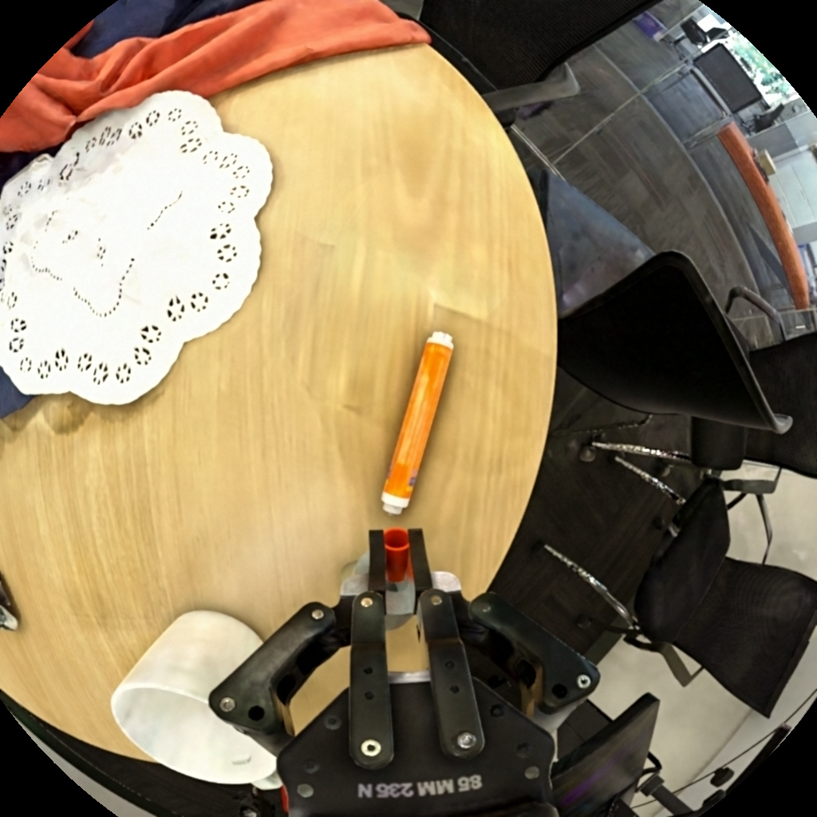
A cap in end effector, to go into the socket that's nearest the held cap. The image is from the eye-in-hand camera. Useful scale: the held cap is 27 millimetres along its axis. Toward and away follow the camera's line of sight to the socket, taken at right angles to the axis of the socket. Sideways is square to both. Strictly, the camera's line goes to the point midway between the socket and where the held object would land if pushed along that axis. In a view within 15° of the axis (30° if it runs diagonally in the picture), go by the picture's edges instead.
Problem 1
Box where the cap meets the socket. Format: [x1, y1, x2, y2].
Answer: [360, 510, 460, 610]
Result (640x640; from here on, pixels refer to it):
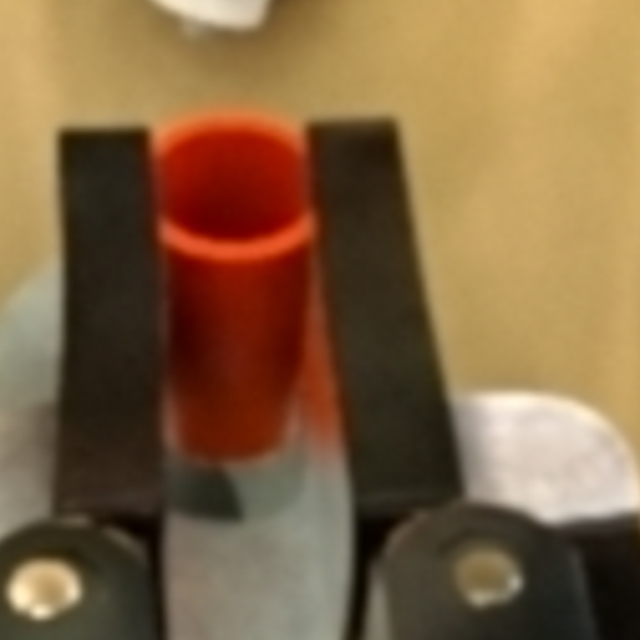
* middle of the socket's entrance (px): [216, 439]
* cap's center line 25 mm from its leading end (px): [232, 206]
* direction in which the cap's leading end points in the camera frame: [-0.03, 0.92, 0.40]
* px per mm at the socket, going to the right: 12.3
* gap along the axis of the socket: 3.2 mm
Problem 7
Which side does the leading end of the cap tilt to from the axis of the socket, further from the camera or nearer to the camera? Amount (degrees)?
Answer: nearer, 1°
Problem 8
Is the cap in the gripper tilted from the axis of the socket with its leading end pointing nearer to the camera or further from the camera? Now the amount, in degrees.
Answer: nearer, 1°
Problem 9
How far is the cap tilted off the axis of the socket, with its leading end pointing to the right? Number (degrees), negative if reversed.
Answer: 19
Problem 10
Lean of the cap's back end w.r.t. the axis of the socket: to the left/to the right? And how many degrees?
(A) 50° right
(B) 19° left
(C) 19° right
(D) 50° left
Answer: B
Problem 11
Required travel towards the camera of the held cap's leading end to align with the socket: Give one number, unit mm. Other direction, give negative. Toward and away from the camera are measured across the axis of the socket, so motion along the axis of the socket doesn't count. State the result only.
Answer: 0.5
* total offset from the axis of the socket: 0.5 mm
